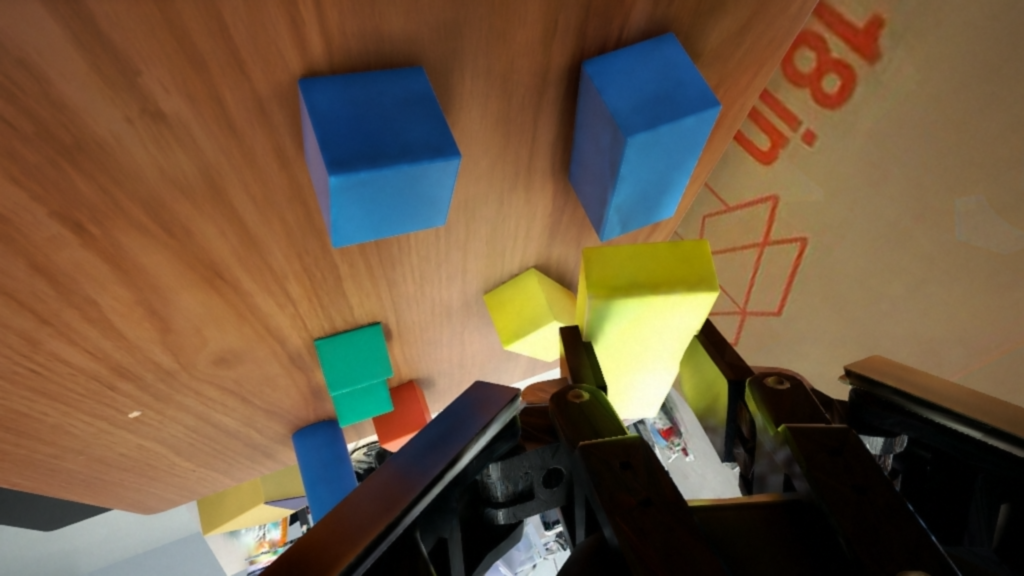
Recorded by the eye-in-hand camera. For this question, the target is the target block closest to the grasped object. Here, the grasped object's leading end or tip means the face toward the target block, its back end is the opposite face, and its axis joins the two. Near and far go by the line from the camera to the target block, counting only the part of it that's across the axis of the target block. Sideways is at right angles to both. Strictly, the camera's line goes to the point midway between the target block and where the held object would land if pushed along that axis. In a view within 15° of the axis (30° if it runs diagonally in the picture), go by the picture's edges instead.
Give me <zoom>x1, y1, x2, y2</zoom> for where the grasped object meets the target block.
<zoom>360, 0, 890, 530</zoom>
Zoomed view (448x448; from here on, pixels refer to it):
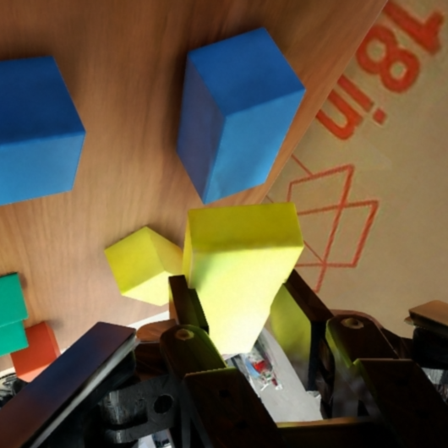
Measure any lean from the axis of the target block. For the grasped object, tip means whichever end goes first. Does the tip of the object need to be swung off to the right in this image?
No.
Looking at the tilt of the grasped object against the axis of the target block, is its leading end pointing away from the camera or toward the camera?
away
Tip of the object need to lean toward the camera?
Yes
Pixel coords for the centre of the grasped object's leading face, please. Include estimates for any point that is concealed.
(222, 275)
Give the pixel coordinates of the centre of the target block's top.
(248, 155)
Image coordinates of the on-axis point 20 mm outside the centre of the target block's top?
(274, 201)
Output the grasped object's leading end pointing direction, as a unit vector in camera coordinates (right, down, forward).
[-0.06, -0.87, 0.49]
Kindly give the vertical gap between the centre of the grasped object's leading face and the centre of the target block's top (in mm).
36 mm
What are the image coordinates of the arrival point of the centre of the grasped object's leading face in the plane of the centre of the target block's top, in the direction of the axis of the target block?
(181, 191)
